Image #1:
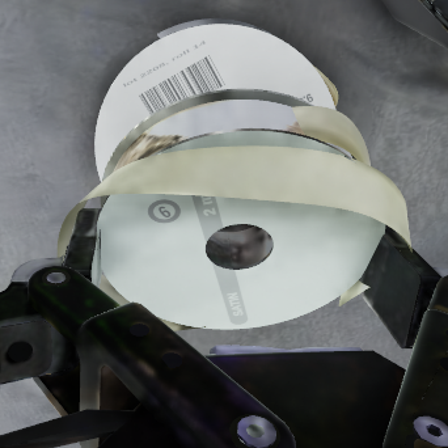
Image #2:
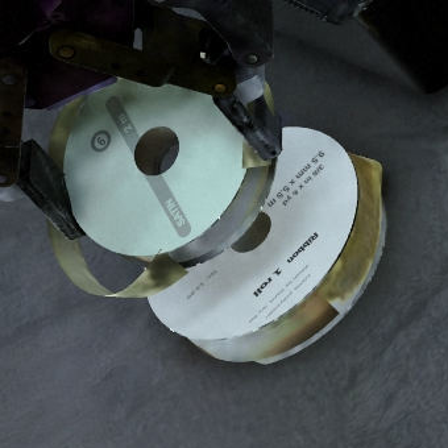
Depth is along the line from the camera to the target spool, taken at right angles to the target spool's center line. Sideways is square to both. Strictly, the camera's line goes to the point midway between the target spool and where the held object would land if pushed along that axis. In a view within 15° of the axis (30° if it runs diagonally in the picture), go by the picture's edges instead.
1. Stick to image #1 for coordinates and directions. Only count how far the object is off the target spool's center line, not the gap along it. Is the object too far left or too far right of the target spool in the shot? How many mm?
Left, 0.9 mm
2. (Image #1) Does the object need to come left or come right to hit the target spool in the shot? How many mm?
Right, 0.9 mm
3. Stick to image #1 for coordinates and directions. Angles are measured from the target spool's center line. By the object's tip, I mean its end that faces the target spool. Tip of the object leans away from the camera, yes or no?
No
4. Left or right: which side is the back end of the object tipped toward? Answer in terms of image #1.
Left
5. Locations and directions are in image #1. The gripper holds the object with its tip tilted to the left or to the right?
The tip is tilted to the right.
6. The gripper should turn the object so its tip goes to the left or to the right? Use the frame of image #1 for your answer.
So the tip goes to the left.
